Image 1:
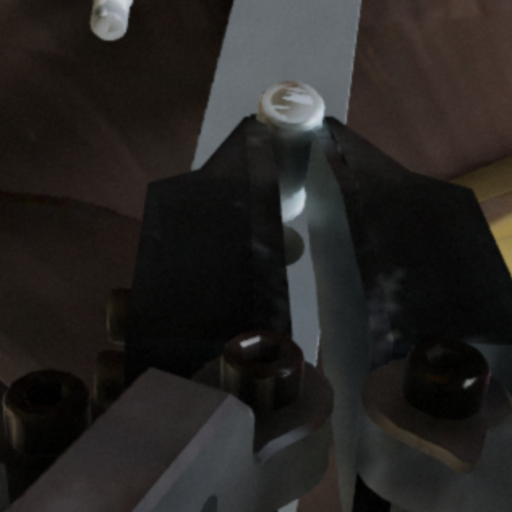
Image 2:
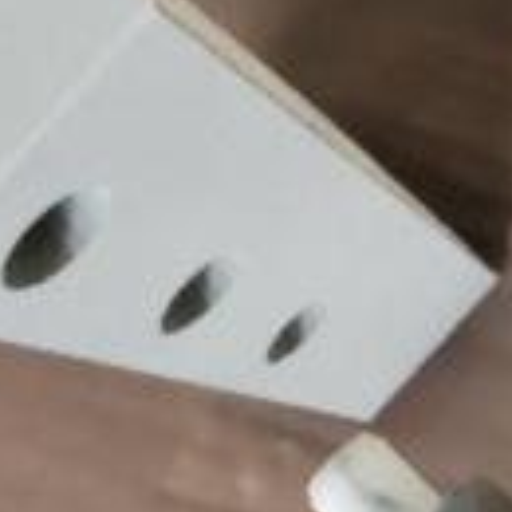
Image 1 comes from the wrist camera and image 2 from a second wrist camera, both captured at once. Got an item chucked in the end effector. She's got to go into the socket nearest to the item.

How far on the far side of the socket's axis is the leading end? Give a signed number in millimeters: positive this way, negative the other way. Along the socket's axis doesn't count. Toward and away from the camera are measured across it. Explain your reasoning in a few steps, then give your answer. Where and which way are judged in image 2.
Image 2: leading end at x=340, y=465, socket at x=201, y=293
Image 1: leading end at x=278, y=204, socket at x=275, y=245
Let g be the gap along the axis, d the offset away from image 2's camera, and s the offset to the right in image 2
s ≈ -1.7 mm
In image 2 it looks 15.5 mm out along the axis: 0.95 g + 0.32 d = 15.5
In image 1 it looks 5.4 mm out along the axis: 0.65 g + 0.74 d + 0.14 s = 5.4
Solving: g = 19.5 mm, d = -9.5 mm
So: -9.5

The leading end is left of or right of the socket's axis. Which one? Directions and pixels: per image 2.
left
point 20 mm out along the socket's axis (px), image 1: x=286, y=151
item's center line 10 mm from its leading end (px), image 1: x=285, y=154
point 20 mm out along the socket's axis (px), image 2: x=377, y=470
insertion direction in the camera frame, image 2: [-0.69, -0.63, 0.36]
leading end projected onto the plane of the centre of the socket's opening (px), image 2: x=156, y=278
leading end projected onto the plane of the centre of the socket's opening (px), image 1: x=268, y=294
